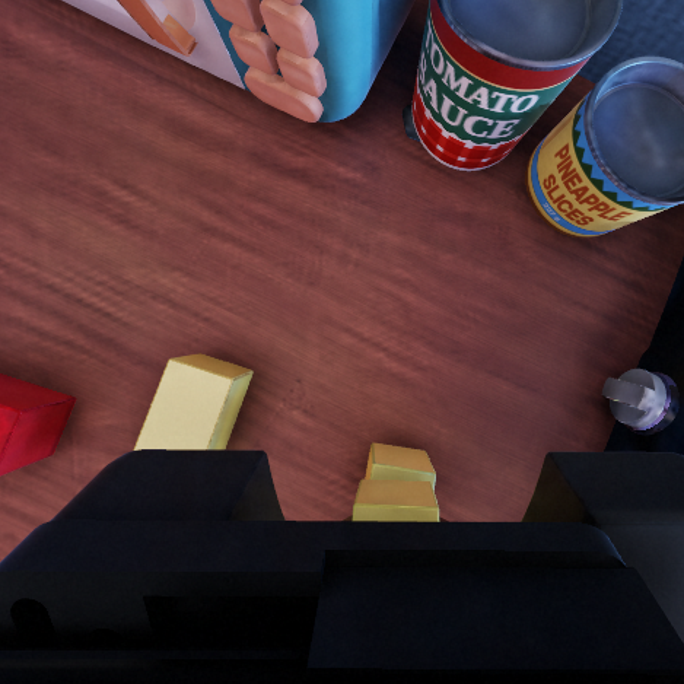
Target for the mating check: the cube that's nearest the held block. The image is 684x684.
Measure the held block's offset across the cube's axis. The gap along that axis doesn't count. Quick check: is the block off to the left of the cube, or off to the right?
It's off to the left.
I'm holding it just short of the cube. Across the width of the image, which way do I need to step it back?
To the right.
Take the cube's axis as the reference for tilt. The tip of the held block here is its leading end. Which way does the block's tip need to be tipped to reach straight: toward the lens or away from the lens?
Toward the lens, by 7.1°.
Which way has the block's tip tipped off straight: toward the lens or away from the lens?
Away from the lens, by 7.1°.
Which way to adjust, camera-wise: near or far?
Near.
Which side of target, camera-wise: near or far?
Far.
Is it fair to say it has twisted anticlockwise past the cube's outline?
Yes
